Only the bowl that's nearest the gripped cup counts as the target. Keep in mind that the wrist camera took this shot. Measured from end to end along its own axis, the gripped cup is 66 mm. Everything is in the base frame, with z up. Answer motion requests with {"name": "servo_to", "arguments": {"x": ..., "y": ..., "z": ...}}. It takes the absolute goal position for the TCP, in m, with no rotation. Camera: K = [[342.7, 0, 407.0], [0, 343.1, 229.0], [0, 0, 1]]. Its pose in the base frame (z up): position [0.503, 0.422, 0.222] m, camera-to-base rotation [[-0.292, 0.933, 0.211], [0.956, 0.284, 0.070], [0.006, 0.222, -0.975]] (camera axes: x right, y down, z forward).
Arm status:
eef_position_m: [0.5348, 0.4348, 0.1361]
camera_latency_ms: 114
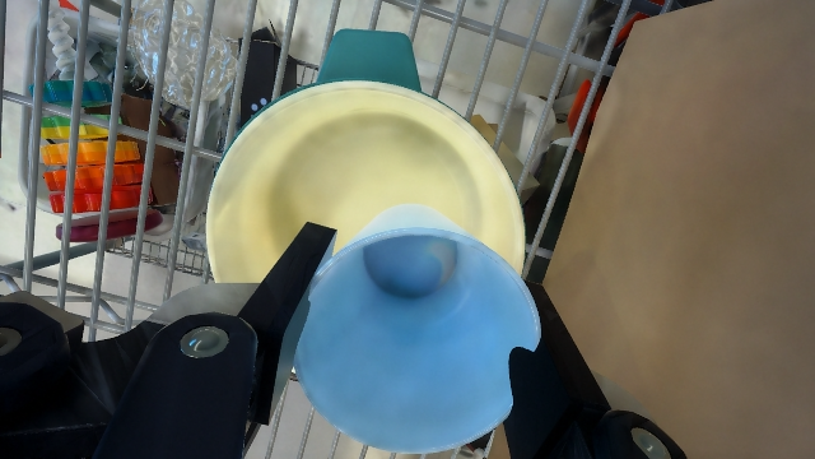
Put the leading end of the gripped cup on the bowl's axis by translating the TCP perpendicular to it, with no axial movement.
{"name": "servo_to", "arguments": {"x": 0.5402, "y": 0.4184, "z": 0.1361}}
